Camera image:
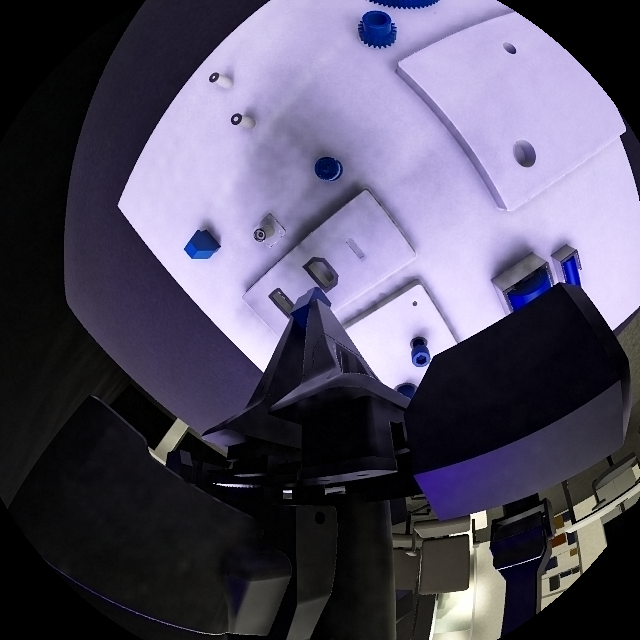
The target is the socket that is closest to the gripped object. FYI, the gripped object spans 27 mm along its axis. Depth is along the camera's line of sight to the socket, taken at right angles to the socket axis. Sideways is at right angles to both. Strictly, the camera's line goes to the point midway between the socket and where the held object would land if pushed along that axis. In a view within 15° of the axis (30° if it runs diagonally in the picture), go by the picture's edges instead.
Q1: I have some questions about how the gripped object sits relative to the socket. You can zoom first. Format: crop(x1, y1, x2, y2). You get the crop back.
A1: crop(270, 240, 370, 340)
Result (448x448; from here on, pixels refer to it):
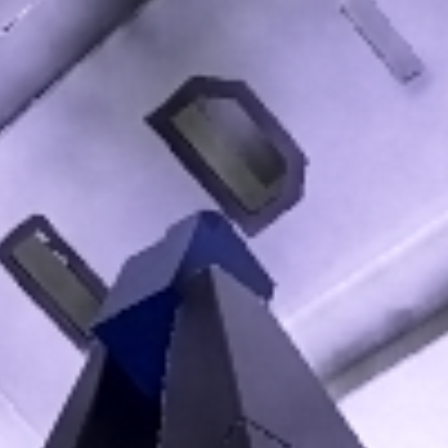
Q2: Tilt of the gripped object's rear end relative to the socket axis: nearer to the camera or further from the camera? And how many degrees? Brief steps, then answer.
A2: Leading end at (226, 261)
10 mm back along its center line: (211, 300)
If it were straight, that would be at (209, 295)
The difference has a component of 3.5 px further from the camera
At about 6.79 px/mm, that's 3.5 / 6.79 = 0.5 mm
Its rear end leans asin(0.5 / 10) = 3° that way, so its leading end points nearer to the camera
=> 3 degrees further
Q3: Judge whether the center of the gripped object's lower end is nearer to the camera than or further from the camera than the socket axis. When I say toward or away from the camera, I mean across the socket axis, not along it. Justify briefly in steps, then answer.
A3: Leading end at (226, 261), socket at (233, 149)
Gap along the axis ≈ 14.7 mm
Pushed straight in, it lands at (247, 219)
Its miss has a component of 54.0 px further from the camera
Scale that way ≈ 6.29 px/mm
Offset = 54.0 / 6.29 = 8.6 mm
=> further
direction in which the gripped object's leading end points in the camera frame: [0.19, -0.56, 0.81]
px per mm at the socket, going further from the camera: 6.4
